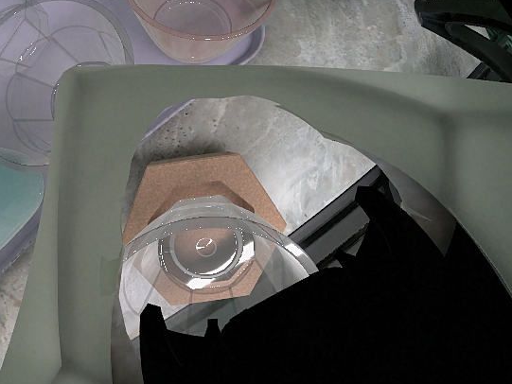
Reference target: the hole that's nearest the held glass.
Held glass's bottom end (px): [206, 245]
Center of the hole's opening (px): [203, 236]
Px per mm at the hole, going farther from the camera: 1.5
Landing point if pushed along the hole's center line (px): [205, 241]
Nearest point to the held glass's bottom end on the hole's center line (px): [204, 239]
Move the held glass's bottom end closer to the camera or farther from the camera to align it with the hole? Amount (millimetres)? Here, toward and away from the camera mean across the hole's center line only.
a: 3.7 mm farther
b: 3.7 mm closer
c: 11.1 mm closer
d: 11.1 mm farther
b
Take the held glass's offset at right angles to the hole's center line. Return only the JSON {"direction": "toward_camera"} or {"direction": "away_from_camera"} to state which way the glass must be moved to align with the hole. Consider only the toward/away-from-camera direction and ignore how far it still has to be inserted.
{"direction": "toward_camera"}
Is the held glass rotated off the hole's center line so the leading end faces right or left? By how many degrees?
Right, 4.3°
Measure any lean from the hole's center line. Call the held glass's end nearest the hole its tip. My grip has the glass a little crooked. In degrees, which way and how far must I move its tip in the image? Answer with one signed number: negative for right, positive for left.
4.3°
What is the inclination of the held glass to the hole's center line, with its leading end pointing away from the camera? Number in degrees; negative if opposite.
+2.0
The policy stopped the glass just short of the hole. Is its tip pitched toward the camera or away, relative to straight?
Its tip is pitched away from the camera.
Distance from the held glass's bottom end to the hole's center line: 3.7 mm
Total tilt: 4.8°
